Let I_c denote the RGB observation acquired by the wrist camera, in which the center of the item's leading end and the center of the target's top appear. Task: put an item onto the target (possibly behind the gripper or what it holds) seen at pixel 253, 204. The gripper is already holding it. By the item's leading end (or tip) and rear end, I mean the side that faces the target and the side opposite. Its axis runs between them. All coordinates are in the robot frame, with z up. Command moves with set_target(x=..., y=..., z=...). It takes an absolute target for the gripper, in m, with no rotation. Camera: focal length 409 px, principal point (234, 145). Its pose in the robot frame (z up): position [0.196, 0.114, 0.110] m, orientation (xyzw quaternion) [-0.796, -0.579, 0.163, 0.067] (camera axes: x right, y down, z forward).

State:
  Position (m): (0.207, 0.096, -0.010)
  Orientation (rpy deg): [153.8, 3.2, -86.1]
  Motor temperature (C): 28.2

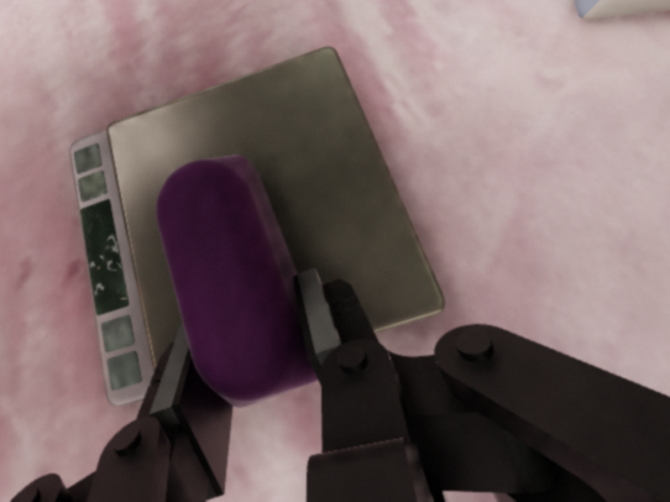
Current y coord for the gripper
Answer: 0.096 m

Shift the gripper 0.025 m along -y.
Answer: set_target(x=0.207, y=0.071, z=-0.010)
